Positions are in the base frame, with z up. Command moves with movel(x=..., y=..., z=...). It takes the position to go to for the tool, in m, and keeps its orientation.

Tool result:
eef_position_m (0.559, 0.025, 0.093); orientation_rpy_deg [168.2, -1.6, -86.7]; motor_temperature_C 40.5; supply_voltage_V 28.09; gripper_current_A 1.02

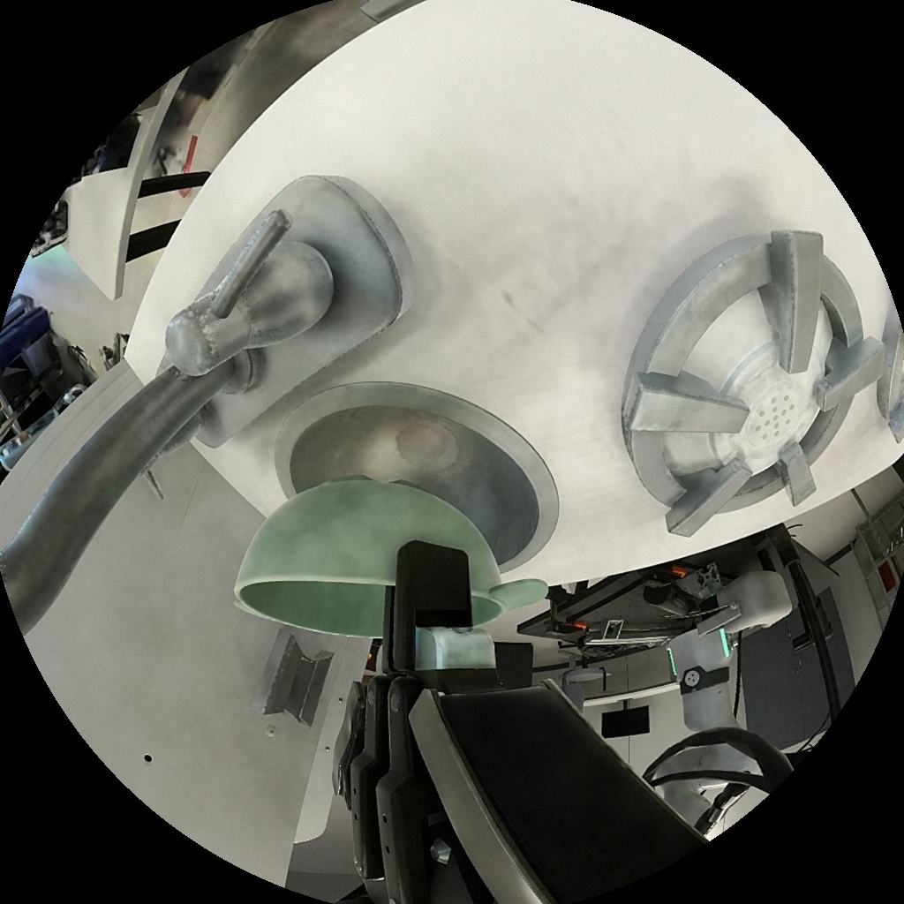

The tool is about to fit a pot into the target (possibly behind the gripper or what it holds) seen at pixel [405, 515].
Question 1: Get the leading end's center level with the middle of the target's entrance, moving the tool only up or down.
movel(x=0.559, y=0.025, z=0.082)
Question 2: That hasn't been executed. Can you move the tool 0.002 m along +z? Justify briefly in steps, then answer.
Now at (0.559, 0.025, 0.093)
Move by (0.000, 0.000, 0.002)
x: 0.559 + 0.000 = 0.559
y: 0.025 + 0.000 = 0.025
z: 0.093 + 0.002 = 0.095
Answer: movel(x=0.559, y=0.025, z=0.095)
